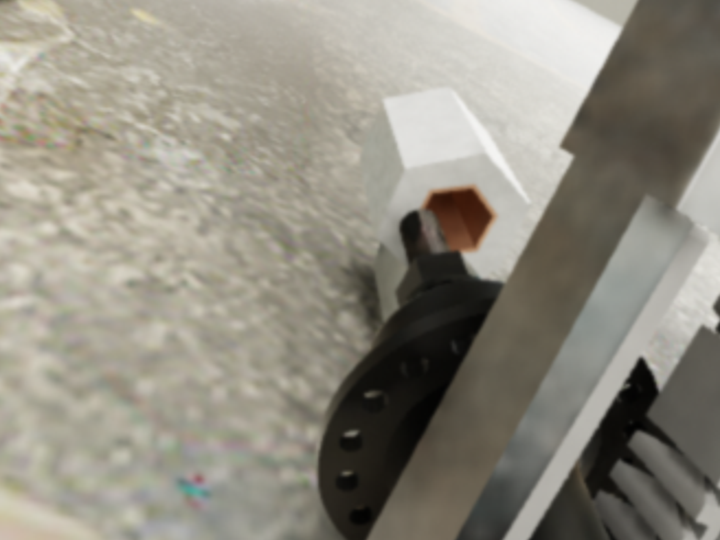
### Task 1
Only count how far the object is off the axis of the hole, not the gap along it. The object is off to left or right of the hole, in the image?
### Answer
Left
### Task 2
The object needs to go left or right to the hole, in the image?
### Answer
Right
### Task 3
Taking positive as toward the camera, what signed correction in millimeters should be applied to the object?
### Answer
-2.9 mm
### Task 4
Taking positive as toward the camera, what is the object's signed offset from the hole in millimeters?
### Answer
+2.9 mm
